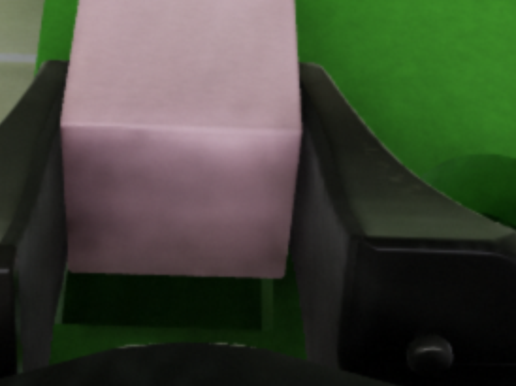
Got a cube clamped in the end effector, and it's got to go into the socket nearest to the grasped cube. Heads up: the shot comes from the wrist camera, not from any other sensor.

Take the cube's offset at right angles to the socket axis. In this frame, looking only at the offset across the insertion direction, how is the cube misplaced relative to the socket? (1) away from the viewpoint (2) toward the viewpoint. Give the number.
1

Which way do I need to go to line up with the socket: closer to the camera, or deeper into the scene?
Closer to the camera.

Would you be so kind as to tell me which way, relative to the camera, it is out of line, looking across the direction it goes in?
Away from the camera

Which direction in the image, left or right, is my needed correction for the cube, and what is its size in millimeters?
Left, 1.6 mm

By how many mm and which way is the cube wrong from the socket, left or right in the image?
1.6 mm right

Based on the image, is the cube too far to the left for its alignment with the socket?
No

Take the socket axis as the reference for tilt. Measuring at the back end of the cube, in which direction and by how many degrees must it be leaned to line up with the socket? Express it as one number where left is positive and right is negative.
-2°

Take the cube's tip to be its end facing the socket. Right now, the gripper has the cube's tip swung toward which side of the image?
Right

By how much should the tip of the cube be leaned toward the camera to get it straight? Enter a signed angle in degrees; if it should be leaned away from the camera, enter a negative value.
-10°

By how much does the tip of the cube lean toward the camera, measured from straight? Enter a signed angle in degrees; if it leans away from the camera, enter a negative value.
10°
